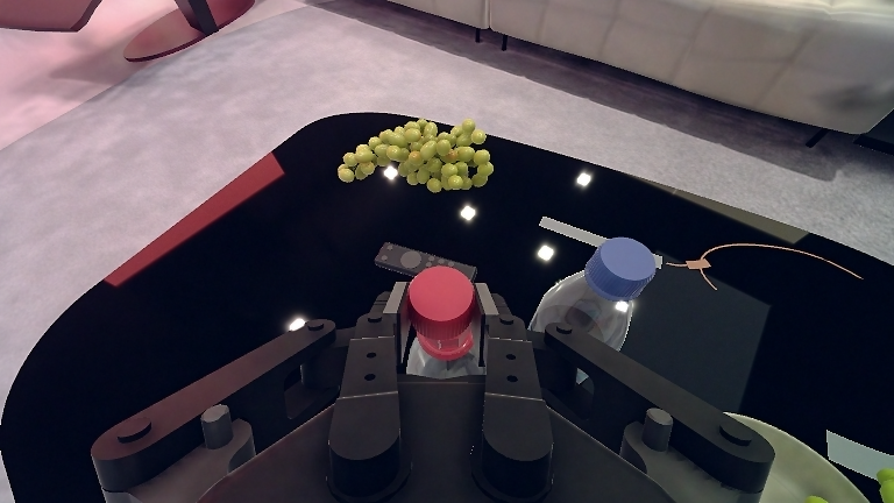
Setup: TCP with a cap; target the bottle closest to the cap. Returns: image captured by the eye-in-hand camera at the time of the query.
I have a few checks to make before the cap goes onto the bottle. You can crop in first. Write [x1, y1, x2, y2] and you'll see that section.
[380, 250, 500, 370]
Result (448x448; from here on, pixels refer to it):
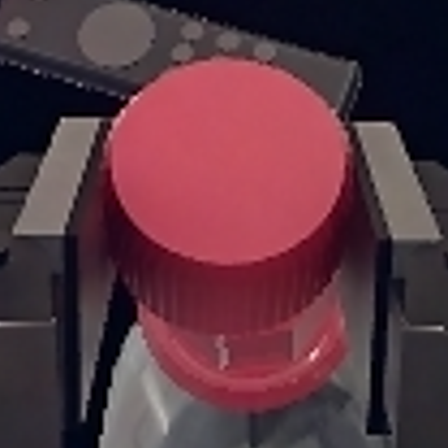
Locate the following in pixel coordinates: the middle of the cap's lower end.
(226, 221)
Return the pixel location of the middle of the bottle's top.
(243, 247)
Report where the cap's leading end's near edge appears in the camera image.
(242, 336)
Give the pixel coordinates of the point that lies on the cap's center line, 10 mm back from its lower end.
(227, 181)
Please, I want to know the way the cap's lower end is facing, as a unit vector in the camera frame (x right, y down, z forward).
[-0.02, 0.61, 0.79]
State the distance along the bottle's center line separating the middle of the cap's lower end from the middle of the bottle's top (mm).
6.6
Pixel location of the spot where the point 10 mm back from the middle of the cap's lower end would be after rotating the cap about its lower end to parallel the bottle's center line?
(221, 186)
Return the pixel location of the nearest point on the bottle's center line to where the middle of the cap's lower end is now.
(241, 226)
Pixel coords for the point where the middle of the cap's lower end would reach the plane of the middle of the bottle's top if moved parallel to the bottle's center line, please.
(229, 242)
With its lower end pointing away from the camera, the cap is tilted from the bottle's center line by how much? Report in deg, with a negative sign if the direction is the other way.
-3
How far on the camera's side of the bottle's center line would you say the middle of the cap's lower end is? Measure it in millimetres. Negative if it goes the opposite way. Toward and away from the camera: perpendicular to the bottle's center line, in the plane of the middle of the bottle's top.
-1.0
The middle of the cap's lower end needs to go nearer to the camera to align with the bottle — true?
yes
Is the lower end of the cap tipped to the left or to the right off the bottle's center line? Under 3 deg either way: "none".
left
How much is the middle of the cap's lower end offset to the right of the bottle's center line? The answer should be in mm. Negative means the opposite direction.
-1.7
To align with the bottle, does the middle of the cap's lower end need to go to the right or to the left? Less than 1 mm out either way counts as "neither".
right
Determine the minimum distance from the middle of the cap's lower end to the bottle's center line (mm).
2.0
